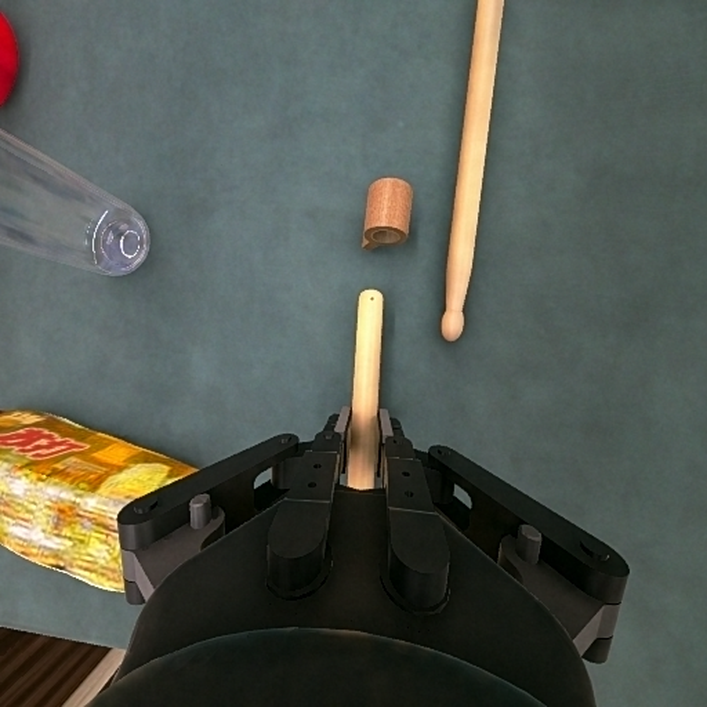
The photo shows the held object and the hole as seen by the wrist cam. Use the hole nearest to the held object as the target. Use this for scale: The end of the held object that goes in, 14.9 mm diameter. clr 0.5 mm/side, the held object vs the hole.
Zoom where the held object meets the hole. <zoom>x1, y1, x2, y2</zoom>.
<zoom>270, 180, 490, 400</zoom>
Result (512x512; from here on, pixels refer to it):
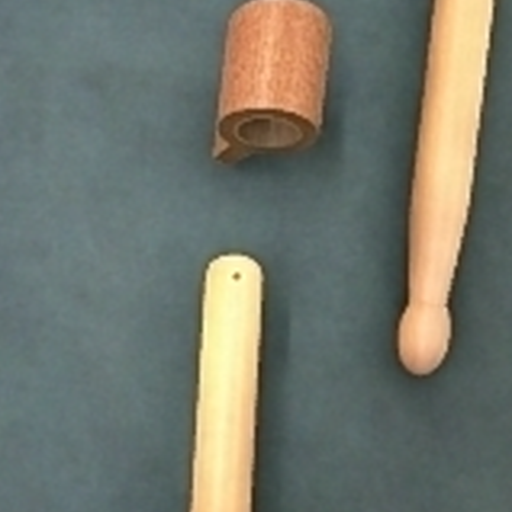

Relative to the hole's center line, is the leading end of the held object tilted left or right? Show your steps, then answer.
Leading end at [235, 257]
50 mm back along its center line: [224, 444]
If it were straight, that would be at [213, 442]
The difference has a component of 11.4 px right
At about 3.78 px/mm, that's 11.4 / 3.78 = 3.0 mm
Its rear end leans asin(3.0 / 50) = 3° that way, so its leading end points left
Final answer: Left

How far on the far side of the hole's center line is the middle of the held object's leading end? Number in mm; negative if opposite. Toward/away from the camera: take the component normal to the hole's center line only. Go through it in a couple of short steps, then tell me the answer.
Leading end at [235, 257], hole at [267, 133]
Gap along the axis ≈ 32.9 mm
Pushed straight in, it lands at [249, 134]
Its miss has a component of 3.0 px away from the camera
Scale that way ≈ 1.73 px/mm
Offset = 3.0 / 1.73 = 1.7 mm
Final answer: 1.7

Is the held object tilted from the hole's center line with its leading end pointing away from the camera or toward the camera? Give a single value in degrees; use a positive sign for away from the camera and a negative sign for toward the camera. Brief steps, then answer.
If it were straight, the held object would be seen about 77° from end-on
It's seen about 71° from end-on
Its rear end leans 77 - 71 = 6° toward the camera, so its leading end points away from the camera
Final answer: 6

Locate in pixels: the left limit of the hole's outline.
[236, 130]

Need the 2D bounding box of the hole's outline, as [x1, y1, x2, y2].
[236, 118, 297, 146]

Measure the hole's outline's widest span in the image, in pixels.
61 px

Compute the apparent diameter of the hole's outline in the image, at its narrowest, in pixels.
28 px

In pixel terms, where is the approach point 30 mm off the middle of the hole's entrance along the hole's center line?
[253, 246]

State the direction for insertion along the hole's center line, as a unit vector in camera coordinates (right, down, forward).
[0.11, -0.99, -0.02]

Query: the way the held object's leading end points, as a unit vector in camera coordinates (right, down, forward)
[0.06, -0.99, 0.08]

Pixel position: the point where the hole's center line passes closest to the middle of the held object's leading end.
[252, 257]

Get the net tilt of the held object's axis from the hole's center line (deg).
7°
